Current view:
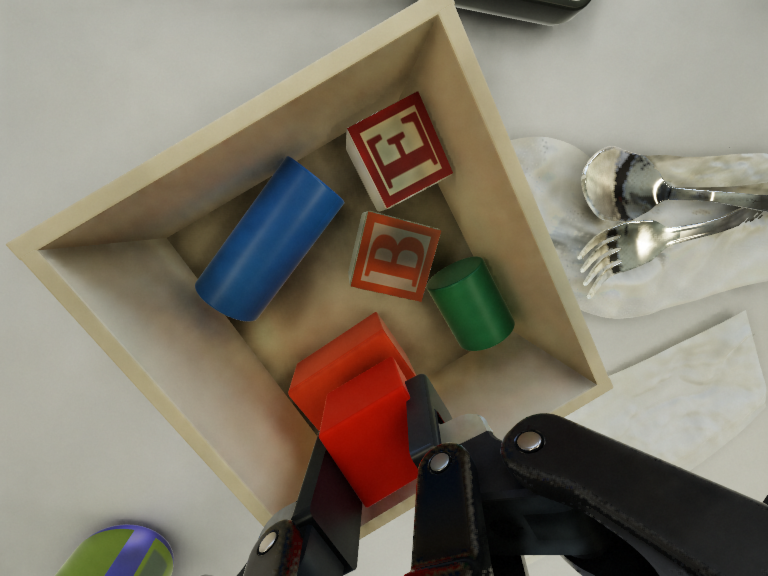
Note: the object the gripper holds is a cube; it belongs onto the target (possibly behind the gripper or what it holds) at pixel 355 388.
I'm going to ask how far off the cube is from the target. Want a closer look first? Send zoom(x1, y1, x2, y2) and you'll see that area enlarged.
zoom(220, 260, 500, 540)
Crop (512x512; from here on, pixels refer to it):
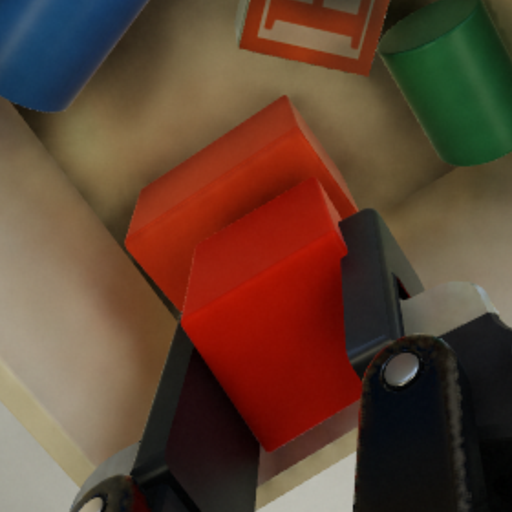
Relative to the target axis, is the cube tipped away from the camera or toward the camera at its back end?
toward
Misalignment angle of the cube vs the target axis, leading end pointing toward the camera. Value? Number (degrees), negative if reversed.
-6
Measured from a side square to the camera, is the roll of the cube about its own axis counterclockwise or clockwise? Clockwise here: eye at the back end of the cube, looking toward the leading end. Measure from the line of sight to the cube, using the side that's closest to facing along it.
counterclockwise
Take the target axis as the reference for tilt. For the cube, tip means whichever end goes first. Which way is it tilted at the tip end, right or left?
right
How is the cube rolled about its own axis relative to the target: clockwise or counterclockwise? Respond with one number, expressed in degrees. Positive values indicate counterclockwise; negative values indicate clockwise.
-4
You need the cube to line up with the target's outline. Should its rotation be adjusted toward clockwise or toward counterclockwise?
It should be adjusted toward counterclockwise.
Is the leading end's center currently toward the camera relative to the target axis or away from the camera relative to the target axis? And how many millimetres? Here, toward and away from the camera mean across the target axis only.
away, 3.3 mm
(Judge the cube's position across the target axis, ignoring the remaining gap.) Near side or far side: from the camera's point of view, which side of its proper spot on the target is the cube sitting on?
Far side
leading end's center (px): (288, 263)
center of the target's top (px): (247, 235)
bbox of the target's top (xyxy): [121, 128, 367, 336]
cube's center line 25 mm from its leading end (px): (298, 332)
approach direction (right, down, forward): [-0.13, -0.21, 0.97]
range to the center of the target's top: 13.9 cm
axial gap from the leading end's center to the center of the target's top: 8.5 mm
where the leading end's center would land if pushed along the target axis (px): (284, 242)
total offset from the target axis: 8.7 mm
